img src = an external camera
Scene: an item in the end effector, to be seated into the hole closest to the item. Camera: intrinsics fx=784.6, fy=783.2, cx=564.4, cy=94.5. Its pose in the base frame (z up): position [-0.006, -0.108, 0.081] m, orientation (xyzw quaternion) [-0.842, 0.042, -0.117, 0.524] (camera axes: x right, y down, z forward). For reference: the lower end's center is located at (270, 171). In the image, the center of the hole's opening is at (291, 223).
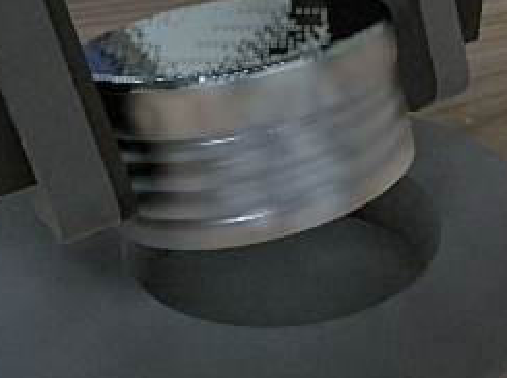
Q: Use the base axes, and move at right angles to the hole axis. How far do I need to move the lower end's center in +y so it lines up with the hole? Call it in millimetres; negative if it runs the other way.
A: -2.3
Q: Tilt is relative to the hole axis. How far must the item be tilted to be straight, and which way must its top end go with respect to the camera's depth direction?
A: 8.0 degrees, top end toward the camera
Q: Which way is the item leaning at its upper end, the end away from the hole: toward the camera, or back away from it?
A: Back away from it
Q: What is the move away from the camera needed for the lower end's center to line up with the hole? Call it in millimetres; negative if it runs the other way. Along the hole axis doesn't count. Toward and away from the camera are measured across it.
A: -2.6
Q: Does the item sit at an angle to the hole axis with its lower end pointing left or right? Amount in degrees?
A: Right, 11.7 deg
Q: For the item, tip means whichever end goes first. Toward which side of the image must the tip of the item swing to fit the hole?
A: Left
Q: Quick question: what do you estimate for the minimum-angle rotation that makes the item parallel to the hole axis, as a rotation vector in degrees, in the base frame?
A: [6, 13, 0]
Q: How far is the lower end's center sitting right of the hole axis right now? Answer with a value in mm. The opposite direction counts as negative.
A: -2.5
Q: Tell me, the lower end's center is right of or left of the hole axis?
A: Left
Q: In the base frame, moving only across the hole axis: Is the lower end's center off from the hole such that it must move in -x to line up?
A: No
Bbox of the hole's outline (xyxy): [121, 148, 441, 327]
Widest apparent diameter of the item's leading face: 310 px
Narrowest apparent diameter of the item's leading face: 115 px
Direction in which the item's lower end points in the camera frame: [0.08, 0.93, 0.36]
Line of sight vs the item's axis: 66.8 deg
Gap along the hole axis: 6.1 mm
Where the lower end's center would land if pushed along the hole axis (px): (270, 212)
